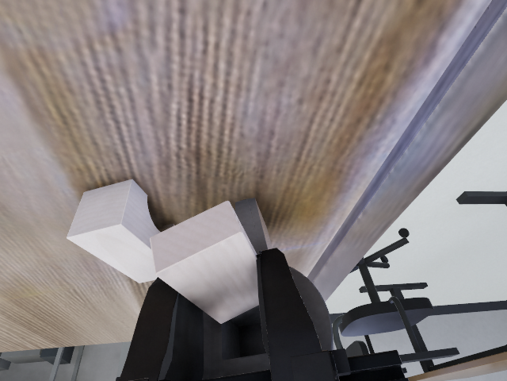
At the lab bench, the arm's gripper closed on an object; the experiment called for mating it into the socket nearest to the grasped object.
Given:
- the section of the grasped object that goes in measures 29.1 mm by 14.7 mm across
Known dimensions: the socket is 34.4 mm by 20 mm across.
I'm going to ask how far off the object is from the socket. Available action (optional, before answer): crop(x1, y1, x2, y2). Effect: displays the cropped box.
crop(180, 191, 370, 381)
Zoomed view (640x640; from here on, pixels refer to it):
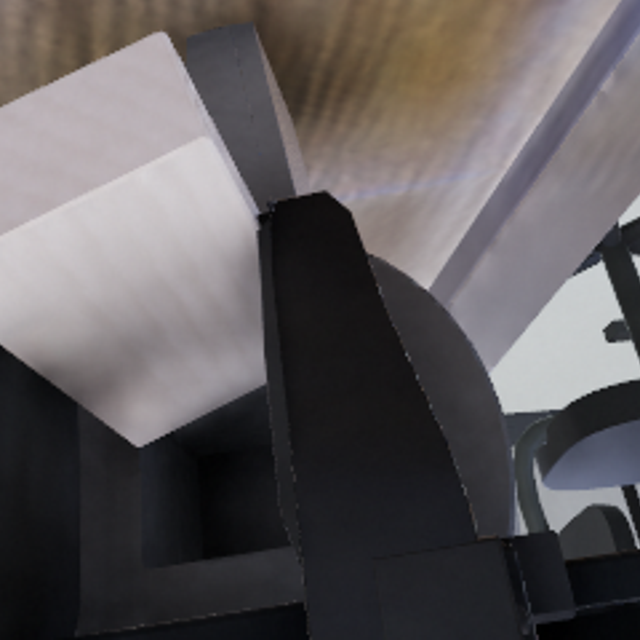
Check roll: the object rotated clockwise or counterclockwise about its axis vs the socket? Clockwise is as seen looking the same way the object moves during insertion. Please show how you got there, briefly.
Across its leading end, its midline runs from [122, 399] to [306, 307]
Matched to the socket, that would run from [118, 371] to [314, 334]
So it's rolled about 16° counterclockwise
Answer: Counterclockwise
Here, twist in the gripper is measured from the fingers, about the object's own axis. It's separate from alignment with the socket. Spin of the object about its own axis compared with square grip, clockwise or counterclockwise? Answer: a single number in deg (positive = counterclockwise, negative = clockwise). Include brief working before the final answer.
Across its leading end, its midline runs from [122, 399] to [306, 307]
Square in the fingers, that would run from [118, 371] to [314, 334]
So it's rolled about 16° counterclockwise
Answer: 16
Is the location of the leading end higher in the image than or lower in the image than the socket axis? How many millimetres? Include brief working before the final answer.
Leading end at [215, 352], socket at [262, 463]
Gap along the axis ≈ 2.0 mm
Pushed straight in, it lands at [219, 357]
Its miss has a component of 109.2 px up in the image
Scale that way ≈ 7.63 px/mm
Offset = 109.2 / 7.63 = 14.3 mm
Answer: Higher, 14.3 mm
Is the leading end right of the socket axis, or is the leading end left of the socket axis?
Left
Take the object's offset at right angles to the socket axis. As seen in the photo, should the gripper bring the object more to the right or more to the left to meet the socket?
It should bring it more to the right.
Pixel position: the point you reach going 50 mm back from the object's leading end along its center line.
[87, 194]
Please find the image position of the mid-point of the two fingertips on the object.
[158, 255]
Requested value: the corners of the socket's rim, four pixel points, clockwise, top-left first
[138, 408], [375, 364], [405, 527], [142, 570]
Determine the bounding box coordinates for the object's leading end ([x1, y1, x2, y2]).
[109, 263, 327, 450]
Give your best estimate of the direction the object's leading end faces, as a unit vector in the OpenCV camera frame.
[0.24, 0.61, 0.76]
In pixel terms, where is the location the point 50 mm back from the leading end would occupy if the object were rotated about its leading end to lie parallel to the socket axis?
[85, 197]
